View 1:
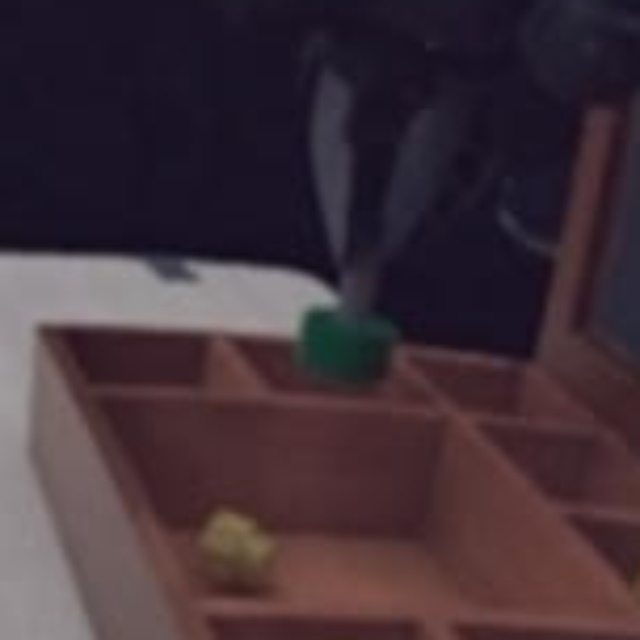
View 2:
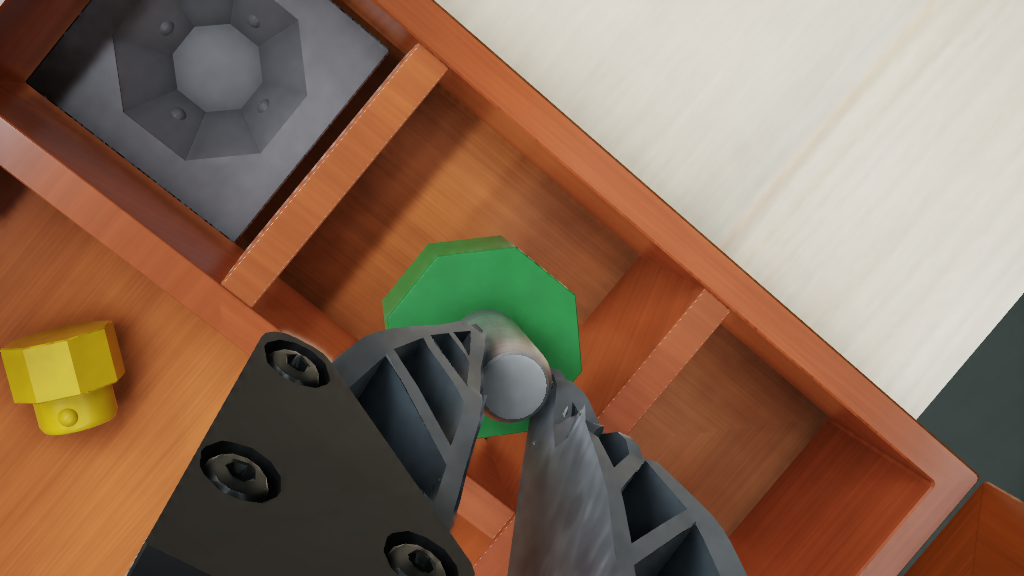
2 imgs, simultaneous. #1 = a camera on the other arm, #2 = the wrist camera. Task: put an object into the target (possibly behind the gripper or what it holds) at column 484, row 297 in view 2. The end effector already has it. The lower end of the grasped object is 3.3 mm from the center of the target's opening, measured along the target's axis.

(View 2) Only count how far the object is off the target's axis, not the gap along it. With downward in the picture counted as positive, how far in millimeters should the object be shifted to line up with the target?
-4.2 mm
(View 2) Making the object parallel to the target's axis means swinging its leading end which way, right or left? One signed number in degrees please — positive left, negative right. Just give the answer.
-1
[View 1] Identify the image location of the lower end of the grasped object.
[342, 367]
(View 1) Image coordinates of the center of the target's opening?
[333, 371]
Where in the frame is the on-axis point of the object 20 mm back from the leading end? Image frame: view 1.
[352, 313]
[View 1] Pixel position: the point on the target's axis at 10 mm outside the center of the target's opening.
[337, 344]
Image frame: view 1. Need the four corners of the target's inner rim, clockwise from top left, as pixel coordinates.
[227, 338], [384, 352], [443, 409], [273, 394]
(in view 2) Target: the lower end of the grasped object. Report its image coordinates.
[473, 325]
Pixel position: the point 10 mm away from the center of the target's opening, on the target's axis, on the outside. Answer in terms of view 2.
[491, 307]
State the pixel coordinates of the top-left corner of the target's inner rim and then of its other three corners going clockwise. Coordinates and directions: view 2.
[449, 66], [706, 287], [516, 514], [250, 308]
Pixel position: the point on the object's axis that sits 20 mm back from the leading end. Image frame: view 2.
[488, 348]
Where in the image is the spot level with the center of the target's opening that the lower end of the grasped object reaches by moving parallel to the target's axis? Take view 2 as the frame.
[471, 321]
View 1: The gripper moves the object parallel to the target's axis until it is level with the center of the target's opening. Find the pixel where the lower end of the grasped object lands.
[340, 376]
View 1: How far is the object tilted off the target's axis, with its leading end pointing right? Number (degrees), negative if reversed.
-1
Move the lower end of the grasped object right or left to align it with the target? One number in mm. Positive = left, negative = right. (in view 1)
2.7
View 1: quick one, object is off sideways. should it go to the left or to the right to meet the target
to the left
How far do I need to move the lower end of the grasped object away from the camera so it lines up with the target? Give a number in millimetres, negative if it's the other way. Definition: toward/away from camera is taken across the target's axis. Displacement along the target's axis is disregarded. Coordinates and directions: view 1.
3.9
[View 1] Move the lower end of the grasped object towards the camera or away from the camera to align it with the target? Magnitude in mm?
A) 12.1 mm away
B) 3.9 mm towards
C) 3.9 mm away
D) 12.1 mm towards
C
